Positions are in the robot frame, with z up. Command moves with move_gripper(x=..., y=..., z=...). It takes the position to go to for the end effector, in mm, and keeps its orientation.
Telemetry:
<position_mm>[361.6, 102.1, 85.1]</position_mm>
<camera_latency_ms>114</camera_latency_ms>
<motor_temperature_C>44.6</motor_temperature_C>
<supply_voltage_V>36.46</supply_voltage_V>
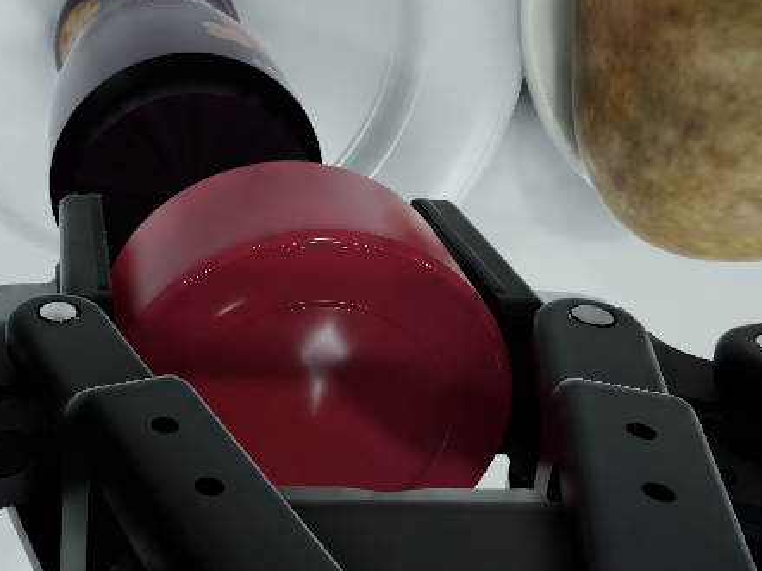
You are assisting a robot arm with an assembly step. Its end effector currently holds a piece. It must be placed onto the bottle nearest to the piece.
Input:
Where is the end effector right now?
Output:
[361.6, 102.1, 85.1]
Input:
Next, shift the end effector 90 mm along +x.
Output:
move_gripper(x=451.6, y=102.1, z=85.1)
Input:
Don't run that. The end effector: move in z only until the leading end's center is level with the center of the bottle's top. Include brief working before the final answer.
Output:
Now at [361.6, 102.1, 85.1]
Move by [0.0, 0.0, -33.9]
x: 361.6 + 0.0 = 361.6
y: 102.1 + 0.0 = 102.1
z: 85.1 - 33.9 = 51.2
Final answer: move_gripper(x=361.6, y=102.1, z=51.2)
